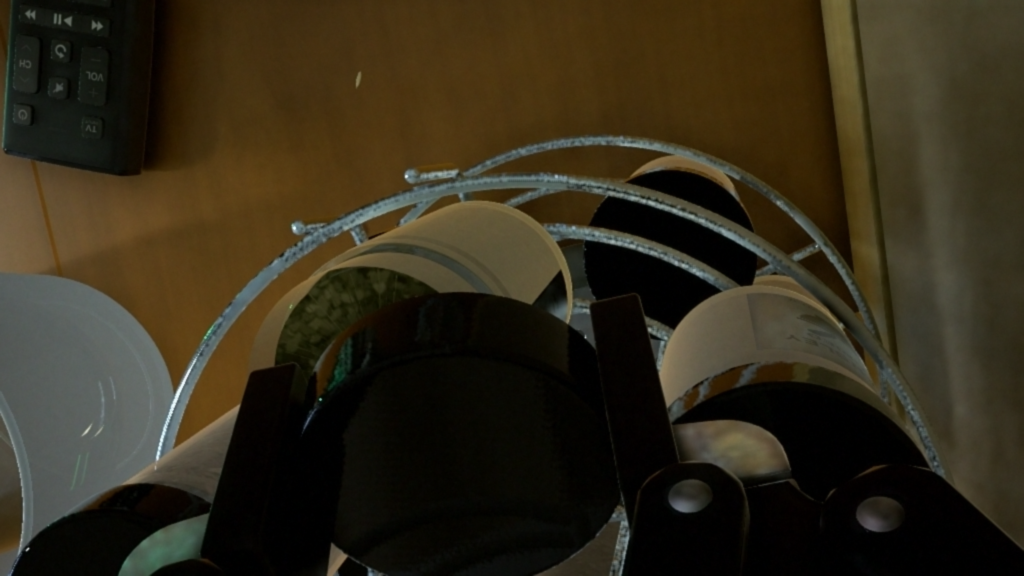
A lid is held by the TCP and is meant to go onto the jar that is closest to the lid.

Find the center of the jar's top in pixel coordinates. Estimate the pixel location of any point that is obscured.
(382, 380)

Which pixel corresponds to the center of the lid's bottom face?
(462, 418)

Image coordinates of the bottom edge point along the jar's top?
(385, 490)

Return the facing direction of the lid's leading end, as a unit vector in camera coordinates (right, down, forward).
[-0.02, -0.57, 0.82]

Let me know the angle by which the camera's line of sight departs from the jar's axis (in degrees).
23 deg

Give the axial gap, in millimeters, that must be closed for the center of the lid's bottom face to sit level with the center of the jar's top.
14.7 mm

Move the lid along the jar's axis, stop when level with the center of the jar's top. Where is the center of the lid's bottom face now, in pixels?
(482, 391)

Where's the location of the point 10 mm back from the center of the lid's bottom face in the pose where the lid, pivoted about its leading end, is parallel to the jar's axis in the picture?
(445, 439)

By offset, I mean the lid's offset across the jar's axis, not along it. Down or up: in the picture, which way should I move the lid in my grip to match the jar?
up

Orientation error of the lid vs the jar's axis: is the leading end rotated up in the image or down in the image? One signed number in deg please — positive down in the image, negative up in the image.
-25

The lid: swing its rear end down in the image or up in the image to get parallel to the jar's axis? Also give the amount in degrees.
Up, 25 deg

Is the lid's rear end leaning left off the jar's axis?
No
